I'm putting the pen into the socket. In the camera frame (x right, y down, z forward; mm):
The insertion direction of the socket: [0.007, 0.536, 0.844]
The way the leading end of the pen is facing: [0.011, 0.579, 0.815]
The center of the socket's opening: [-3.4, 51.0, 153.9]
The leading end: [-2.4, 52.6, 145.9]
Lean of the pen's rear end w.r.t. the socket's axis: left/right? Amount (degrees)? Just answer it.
0°

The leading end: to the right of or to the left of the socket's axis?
right

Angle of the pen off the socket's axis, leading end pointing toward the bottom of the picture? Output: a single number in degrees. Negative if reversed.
3

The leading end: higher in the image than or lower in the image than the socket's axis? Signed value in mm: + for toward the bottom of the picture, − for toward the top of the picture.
5.6
